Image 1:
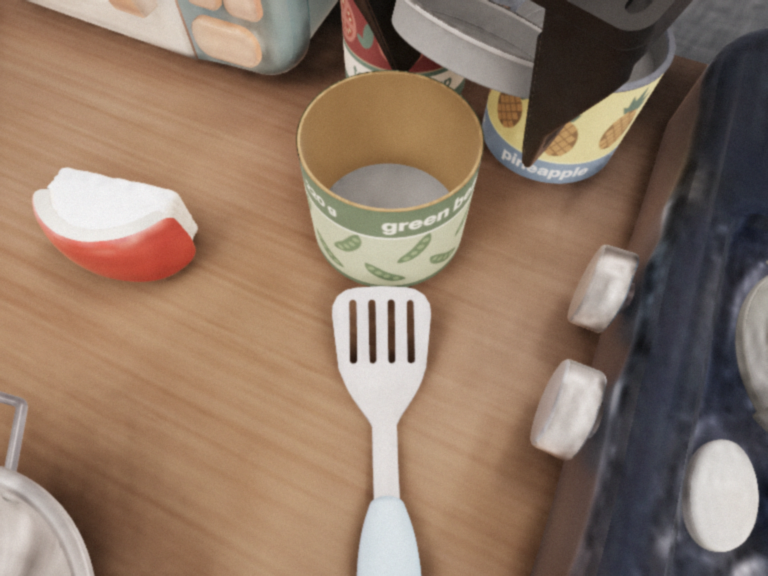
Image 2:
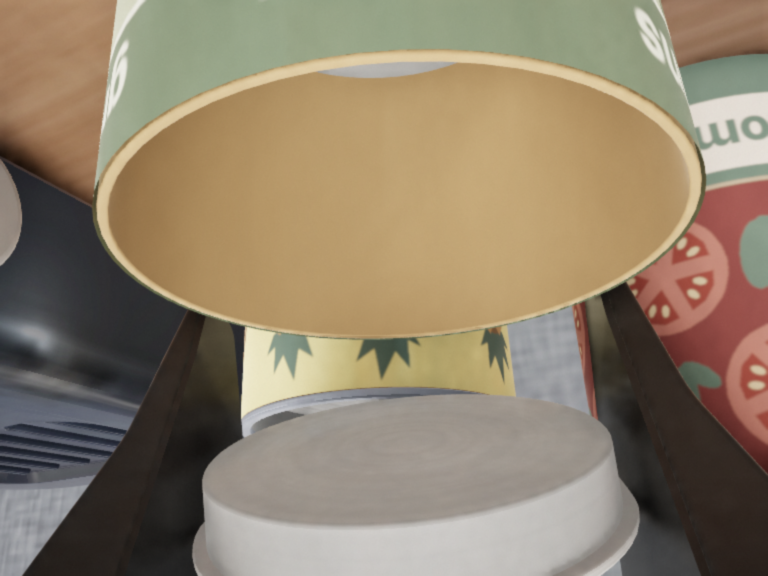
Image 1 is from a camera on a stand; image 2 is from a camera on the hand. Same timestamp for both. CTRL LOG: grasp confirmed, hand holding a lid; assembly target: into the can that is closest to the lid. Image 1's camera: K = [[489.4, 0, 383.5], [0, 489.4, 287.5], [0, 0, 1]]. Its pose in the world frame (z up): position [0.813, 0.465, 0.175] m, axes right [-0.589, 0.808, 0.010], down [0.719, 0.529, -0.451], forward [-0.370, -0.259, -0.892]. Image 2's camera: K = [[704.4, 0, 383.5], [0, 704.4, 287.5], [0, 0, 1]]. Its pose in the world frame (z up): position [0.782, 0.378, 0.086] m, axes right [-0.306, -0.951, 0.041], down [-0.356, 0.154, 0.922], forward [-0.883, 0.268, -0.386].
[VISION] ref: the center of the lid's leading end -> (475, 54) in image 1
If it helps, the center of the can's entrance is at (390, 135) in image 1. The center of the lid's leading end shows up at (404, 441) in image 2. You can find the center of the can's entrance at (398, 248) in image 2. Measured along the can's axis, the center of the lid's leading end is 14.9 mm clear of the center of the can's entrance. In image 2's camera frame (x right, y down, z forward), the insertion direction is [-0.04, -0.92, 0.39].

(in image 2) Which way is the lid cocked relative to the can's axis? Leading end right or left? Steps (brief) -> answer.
Leading end at (404, 441)
10 mm back along its center line: (411, 507)
If it were straight, that would be at (408, 512)
The difference has a component of 3.6 px right
At about 6.86 px/mm, that's 3.6 / 6.86 = 0.5 mm
Its rear end leans asin(0.5 / 10) = 3° that way, so its leading end points left
=> Left
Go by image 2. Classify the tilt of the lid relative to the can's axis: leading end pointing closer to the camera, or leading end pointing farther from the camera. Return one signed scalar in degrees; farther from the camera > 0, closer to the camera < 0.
-27
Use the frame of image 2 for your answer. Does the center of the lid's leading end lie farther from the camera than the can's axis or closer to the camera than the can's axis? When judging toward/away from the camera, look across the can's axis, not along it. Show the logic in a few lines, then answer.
Image 2: leading end at (404, 441), can at (398, 248)
Image 1: leading end at (475, 54), can at (390, 135)
Let g be the gap along the axis, d the offset away from image 2's camera, and s the offset to the right in image 2
s ≈ -0.5 mm
In image 2 it looks 28.6 mm out along the axis: 0.9 g + 0.44 d = 28.6
In image 1 it looks 27.0 mm across the axis (right is positive): 0.77 d - 0.64 s = 27.0
Solving: g = 14.8 mm, d = 34.6 mm
=> Farther
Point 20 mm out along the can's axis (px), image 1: (391, 86)
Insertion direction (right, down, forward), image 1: [-0.01, 0.45, 0.89]
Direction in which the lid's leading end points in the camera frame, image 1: [-0.33, 0.69, 0.65]
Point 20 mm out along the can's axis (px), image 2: (407, 428)
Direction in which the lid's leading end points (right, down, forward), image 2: [-0.11, -0.99, -0.07]
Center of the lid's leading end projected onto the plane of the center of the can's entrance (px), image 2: (399, 345)
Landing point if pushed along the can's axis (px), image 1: (467, 90)
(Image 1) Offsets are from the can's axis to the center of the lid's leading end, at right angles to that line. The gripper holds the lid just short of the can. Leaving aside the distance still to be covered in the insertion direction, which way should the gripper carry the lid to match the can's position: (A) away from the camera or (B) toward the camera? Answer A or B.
B
